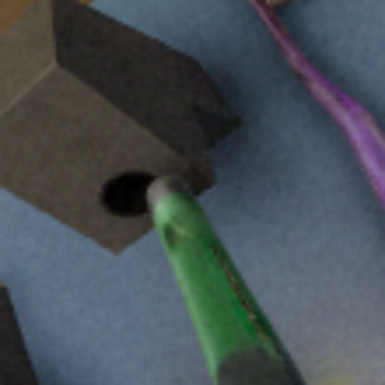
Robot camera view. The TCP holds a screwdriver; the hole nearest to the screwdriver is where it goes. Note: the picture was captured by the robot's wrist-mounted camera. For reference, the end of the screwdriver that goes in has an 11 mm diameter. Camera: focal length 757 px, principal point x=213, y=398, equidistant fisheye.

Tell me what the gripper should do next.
Swing the screwdriver's tail end 9° left and 3° away from the camera, pivoting on its leading end. Shift the screwdriver 7.4 mm left and 2.1 mm away from the camera. Then push it straight in.
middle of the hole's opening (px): x=131, y=194
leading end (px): x=165, y=188
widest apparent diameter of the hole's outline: 57 px
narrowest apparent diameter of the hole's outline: 40 px
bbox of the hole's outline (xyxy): [103, 173, 160, 214]
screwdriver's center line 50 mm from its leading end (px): x=250, y=363
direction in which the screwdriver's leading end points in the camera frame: [-0.34, -0.78, 0.52]
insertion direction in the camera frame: [-0.20, -0.85, 0.49]
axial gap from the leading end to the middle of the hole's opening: 2.5 mm
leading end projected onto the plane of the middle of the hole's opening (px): x=163, y=180
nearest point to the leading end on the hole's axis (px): x=133, y=202
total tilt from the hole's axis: 9°
